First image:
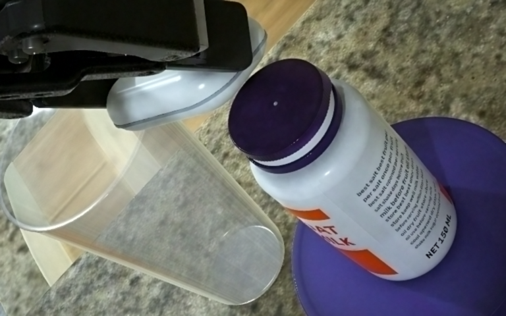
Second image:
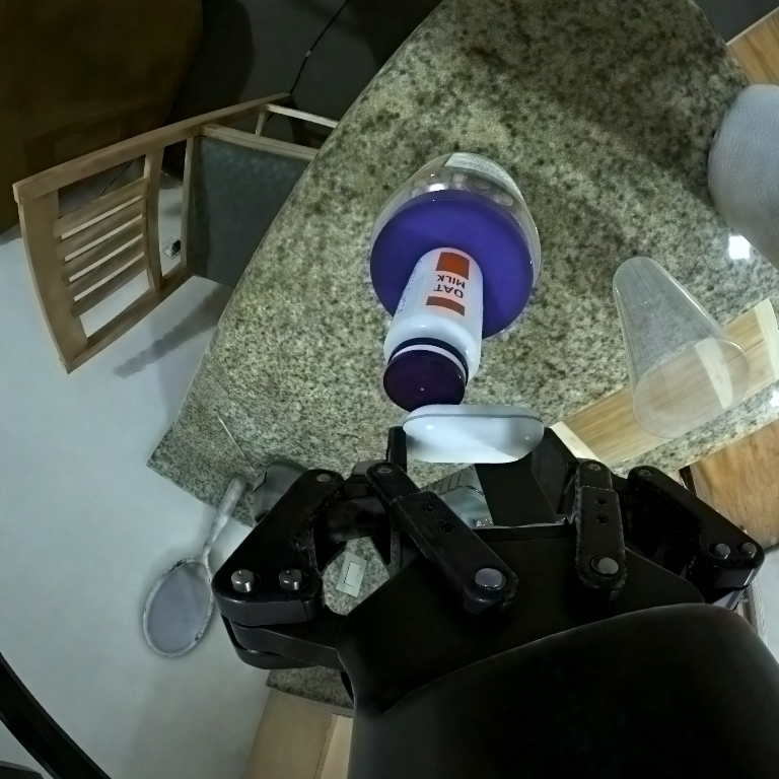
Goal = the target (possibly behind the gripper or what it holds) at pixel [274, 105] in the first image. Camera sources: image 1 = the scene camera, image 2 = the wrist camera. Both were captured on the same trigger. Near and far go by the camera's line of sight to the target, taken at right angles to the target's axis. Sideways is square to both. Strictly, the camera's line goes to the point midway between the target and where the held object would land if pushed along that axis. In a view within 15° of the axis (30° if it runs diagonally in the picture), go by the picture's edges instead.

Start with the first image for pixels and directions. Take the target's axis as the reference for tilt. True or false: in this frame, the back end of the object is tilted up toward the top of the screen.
True
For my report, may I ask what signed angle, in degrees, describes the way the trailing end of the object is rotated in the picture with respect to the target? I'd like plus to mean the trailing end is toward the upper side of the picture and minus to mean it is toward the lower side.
+12°
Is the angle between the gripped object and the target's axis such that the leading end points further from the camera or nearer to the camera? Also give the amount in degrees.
Nearer, 22 degrees
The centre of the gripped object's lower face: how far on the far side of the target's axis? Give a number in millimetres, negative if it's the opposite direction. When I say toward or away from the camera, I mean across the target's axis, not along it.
18
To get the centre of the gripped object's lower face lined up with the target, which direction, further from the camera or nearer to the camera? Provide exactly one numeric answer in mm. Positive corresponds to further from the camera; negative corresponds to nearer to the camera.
-18
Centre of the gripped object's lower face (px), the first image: (199, 94)
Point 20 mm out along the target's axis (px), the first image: (242, 75)
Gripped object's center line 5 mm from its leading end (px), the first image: (191, 83)
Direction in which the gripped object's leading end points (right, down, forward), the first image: [0.53, 0.75, 0.40]
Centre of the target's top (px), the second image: (423, 388)
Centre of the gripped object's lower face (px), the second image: (470, 415)
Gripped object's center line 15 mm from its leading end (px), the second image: (471, 449)
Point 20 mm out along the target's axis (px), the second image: (415, 420)
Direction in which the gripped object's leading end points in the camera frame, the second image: [0.04, -0.93, 0.37]
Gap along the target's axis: 12 mm
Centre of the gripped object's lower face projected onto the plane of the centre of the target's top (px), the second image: (472, 395)
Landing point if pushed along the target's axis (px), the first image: (220, 111)
